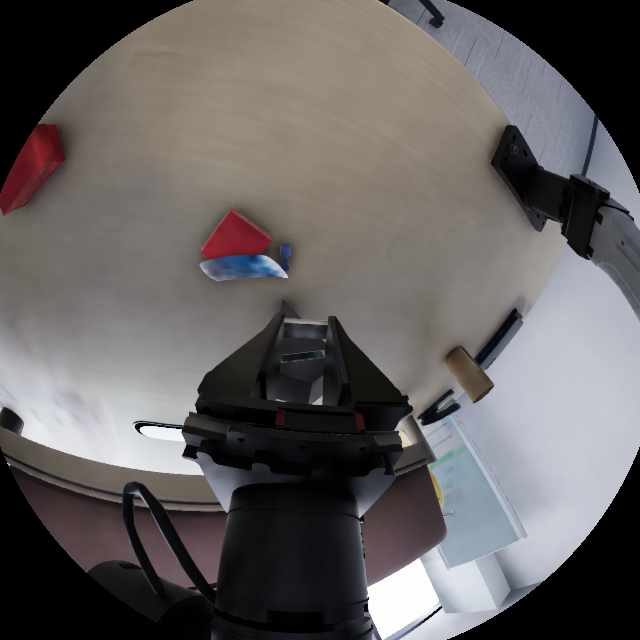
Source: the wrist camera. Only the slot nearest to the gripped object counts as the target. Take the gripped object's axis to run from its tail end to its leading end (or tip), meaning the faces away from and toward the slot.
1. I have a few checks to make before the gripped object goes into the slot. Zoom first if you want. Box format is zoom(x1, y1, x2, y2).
zoom(260, 270, 360, 370)
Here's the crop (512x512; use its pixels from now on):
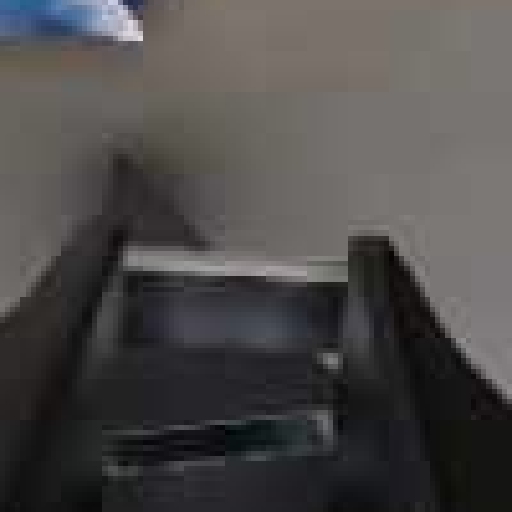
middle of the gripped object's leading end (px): [233, 336]
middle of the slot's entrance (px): [218, 442]
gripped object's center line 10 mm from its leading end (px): [242, 271]
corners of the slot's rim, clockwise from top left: [106, 437], [314, 413], [329, 447], [116, 474]
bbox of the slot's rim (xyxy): [106, 413, 329, 474]
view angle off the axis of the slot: 44°
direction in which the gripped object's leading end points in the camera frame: [-0.14, 0.85, 0.50]
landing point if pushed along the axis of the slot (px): [219, 442]

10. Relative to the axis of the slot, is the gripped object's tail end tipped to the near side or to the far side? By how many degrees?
7° to the far side

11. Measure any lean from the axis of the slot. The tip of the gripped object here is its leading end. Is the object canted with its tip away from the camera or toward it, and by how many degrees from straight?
Tip toward the camera, 7°

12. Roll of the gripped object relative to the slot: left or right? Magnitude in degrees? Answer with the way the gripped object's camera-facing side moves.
11° left

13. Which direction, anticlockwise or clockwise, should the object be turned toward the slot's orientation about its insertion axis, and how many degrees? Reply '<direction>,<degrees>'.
anticlockwise,11

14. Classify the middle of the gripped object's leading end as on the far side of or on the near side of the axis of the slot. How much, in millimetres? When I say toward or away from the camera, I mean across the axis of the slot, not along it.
0.1 mm to the far side

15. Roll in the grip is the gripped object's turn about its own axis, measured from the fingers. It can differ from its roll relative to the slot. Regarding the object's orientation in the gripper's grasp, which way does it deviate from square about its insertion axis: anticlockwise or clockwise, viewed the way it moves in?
Anticlockwise

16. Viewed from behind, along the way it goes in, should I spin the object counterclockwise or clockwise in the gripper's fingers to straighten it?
clockwise
